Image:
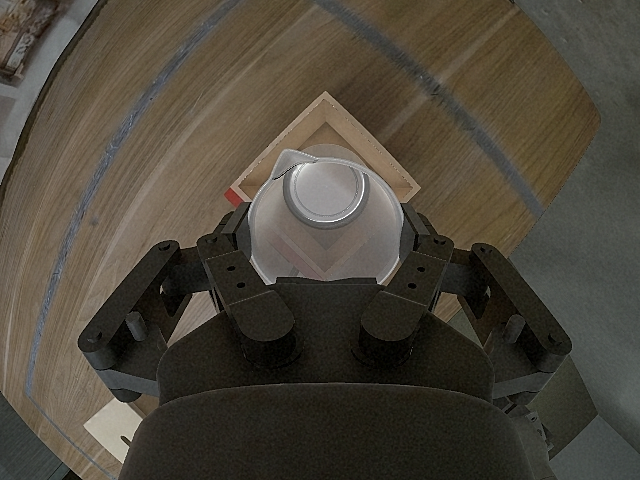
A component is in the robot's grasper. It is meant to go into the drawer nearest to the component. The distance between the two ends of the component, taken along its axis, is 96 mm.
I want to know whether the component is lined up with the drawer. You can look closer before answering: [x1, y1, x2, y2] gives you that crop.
[160, 80, 500, 420]
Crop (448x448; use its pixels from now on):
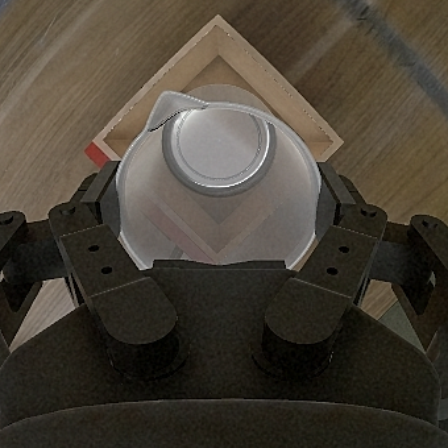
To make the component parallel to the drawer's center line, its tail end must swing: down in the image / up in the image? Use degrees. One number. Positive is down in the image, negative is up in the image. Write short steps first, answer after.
Leading end at (219, 140)
50 mm back along its center line: (218, 167)
If it were straight, that would be at (217, 139)
The difference has a component of 28.0 px down in the image
At about 2.19 px/mm, that's 28.0 / 2.19 = 12.8 mm
Its tail end leans asin(12.8 / 50) = 15° that way, so its leading end points up in the image
Answer: -15
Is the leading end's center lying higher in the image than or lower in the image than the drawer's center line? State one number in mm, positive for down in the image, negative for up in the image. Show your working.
Leading end at (219, 140), drawer at (217, 138)
Gap along the axis ≈ 11.1 mm
Pushed straight in, it lands at (219, 140)
Its miss has a component of 1.9 px down in the image
Scale that way ≈ 1.64 px/mm
Offset = 1.9 / 1.64 = 1.2 mm
Answer: 1.2
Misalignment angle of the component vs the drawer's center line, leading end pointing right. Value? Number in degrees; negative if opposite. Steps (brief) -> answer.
Leading end at (219, 140)
50 mm back along its center line: (218, 167)
If it were straight, that would be at (217, 139)
The difference has a component of 0.8 px right
At about 2.2 px/mm, that's 0.8 / 2.2 = 0.4 mm
Its tail end leans asin(0.4 / 50) = 0° that way
Answer: 0
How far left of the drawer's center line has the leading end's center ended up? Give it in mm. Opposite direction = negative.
-1.1
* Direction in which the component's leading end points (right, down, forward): [0.02, -0.42, 0.91]
